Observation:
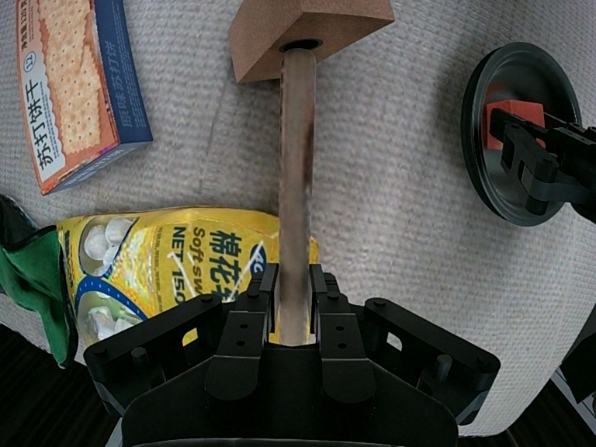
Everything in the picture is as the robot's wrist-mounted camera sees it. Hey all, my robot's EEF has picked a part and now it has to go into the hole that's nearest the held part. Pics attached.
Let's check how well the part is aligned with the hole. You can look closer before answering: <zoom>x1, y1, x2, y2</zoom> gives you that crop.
<zoom>200, 10, 390, 200</zoom>
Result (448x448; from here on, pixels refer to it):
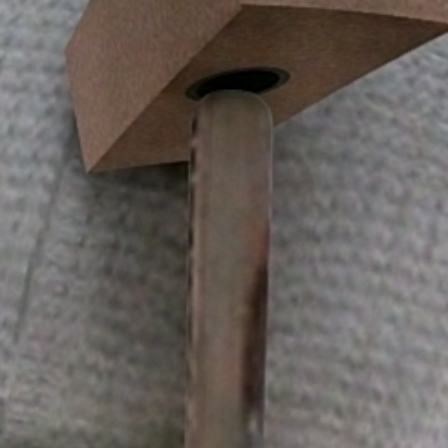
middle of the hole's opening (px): (237, 85)
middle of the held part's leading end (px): (232, 97)
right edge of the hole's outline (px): (279, 78)
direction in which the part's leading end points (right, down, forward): [0.02, -0.96, -0.27]
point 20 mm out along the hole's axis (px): (255, 174)
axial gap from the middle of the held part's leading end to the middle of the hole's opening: 2.4 mm
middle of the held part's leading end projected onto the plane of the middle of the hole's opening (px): (230, 87)
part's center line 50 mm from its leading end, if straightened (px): (276, 328)
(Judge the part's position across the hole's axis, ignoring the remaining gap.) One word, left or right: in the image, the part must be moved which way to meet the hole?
right
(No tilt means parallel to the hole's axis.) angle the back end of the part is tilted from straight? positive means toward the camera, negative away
+2.0°
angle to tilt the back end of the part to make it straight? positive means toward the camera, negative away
-2.0°
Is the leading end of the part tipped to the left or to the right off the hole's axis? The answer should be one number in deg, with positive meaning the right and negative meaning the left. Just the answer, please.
11.7
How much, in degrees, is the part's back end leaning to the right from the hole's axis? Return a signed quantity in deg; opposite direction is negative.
-11.7
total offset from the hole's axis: 1.8 mm
